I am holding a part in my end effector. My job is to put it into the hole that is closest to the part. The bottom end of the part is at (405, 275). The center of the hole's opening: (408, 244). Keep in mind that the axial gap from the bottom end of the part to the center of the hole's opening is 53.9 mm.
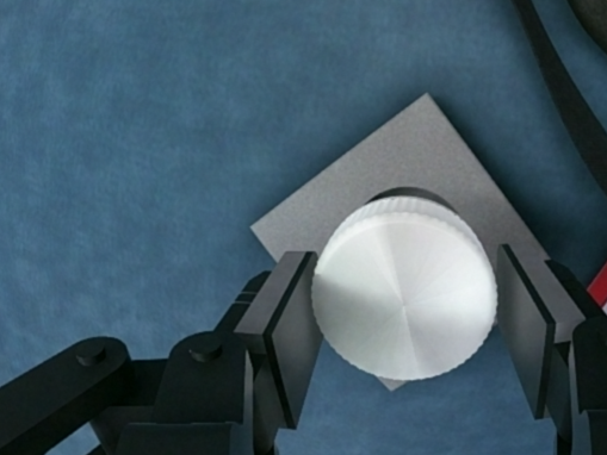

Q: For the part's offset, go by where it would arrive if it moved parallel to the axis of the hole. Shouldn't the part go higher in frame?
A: No
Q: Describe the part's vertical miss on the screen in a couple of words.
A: Too far up
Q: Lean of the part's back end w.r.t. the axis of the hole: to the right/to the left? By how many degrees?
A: right, 0.8°
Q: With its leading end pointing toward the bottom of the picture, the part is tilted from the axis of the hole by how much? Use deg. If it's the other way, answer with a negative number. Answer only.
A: -0.5
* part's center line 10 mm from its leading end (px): (405, 290)
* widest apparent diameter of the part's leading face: 161 px
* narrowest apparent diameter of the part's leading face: 148 px
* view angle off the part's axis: 20.5°
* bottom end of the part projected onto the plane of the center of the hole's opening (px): (408, 226)
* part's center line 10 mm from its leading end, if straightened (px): (404, 289)
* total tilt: 0.9°
